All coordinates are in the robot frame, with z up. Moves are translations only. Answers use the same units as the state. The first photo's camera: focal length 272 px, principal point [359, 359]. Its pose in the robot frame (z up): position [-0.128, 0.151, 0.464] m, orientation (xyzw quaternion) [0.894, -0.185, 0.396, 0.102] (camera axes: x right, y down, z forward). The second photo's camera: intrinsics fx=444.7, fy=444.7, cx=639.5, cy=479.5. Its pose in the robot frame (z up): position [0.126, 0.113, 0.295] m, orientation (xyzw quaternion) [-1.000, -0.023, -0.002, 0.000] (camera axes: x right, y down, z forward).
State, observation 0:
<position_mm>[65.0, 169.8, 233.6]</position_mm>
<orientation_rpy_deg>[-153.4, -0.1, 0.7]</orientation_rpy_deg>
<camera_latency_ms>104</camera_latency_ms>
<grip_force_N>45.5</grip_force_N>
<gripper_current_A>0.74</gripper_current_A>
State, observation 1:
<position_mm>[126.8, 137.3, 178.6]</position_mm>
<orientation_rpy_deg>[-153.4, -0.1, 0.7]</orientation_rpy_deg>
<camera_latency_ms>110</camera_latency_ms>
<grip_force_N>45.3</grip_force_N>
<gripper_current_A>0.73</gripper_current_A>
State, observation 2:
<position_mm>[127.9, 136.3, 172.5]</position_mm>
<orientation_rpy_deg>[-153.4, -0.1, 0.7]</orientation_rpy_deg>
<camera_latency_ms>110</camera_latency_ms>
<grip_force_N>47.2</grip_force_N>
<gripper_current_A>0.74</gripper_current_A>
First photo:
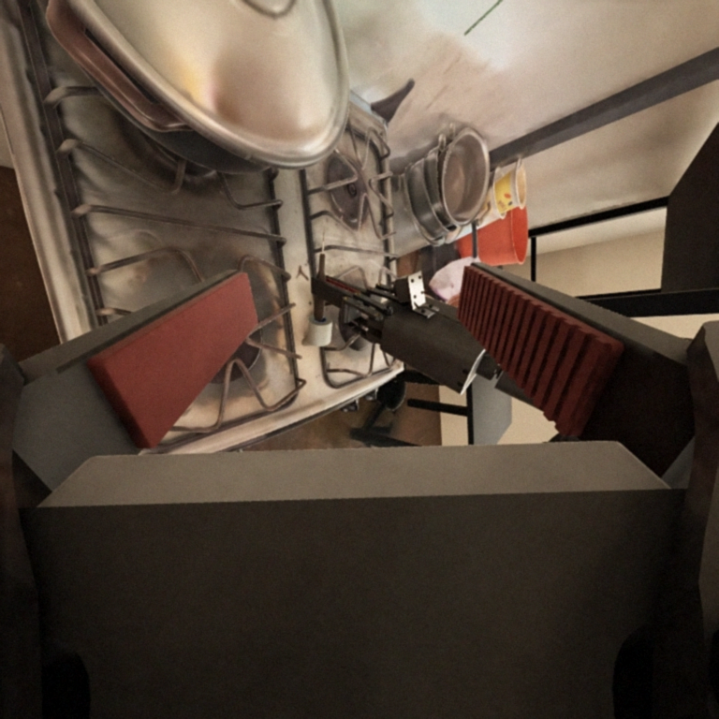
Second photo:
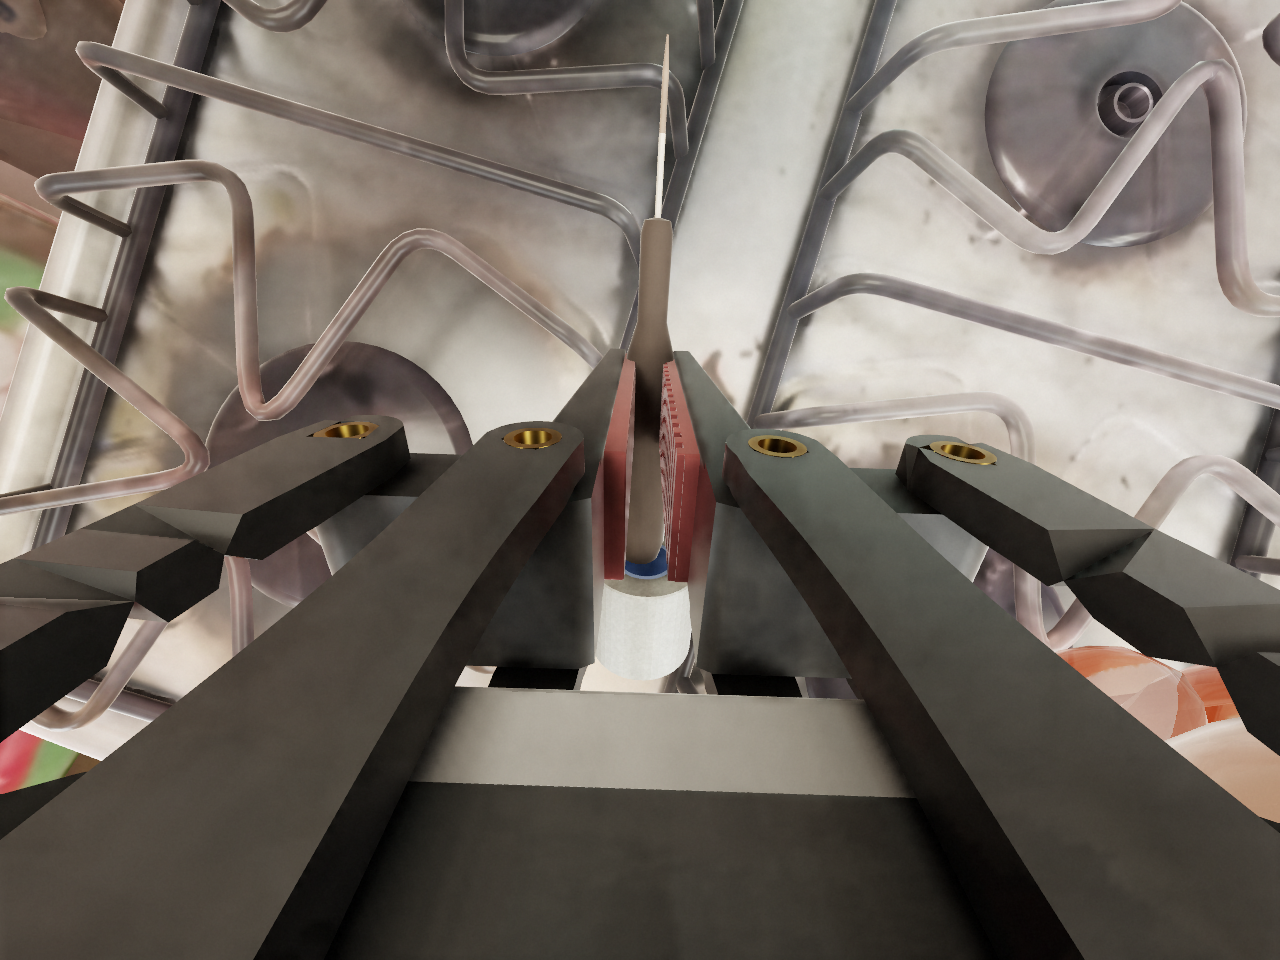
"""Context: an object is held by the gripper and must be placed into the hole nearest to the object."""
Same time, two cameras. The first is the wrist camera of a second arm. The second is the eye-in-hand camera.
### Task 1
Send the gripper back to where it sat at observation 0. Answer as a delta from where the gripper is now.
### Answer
[-62.9, 33.5, 61.1]
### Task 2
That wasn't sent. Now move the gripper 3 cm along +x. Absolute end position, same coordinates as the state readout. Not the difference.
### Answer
[157.9, 136.3, 172.5]
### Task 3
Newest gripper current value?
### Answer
0.74 A
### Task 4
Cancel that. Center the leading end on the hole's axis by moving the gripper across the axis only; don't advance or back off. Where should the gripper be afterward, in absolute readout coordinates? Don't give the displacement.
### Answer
[129.8, 135.4, 174.1]
